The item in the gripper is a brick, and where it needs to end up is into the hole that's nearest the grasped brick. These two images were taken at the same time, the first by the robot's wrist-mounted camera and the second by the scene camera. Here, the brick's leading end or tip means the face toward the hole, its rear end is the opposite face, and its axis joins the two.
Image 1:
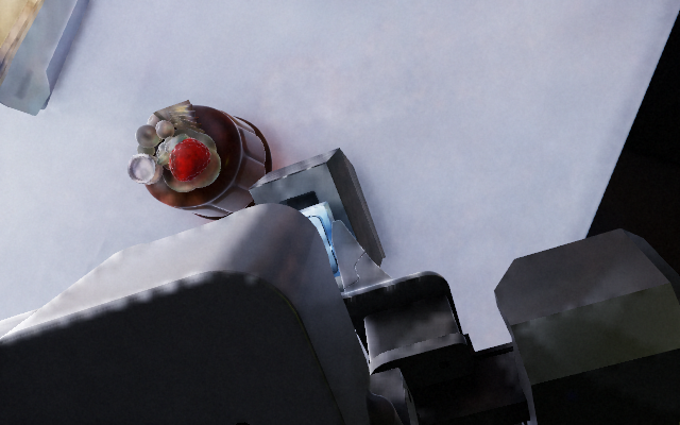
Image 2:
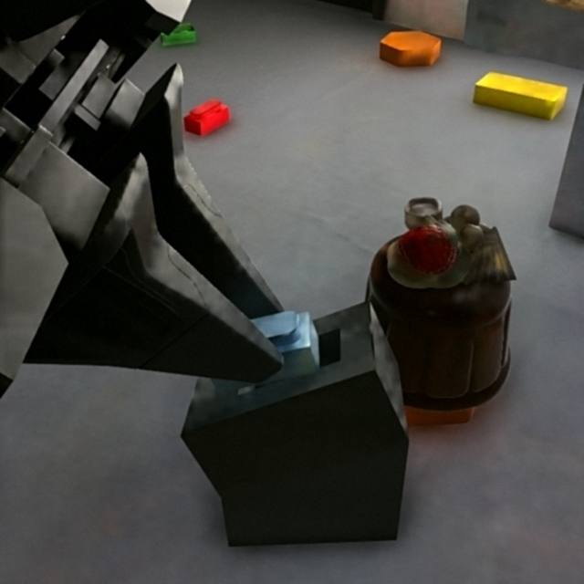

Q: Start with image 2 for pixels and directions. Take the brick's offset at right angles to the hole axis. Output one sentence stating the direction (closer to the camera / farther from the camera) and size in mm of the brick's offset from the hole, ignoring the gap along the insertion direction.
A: The brick is 4.0 mm closer to the camera.

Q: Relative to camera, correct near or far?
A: Far

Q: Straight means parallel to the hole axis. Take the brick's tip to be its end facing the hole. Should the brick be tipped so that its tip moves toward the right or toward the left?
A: Its tip should move toward the right.

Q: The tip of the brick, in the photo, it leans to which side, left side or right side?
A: left

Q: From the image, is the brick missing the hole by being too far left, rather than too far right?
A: Yes

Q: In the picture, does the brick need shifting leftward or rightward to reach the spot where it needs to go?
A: It needs shifting rightward.

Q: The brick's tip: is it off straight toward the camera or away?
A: Away, by 11.0°.
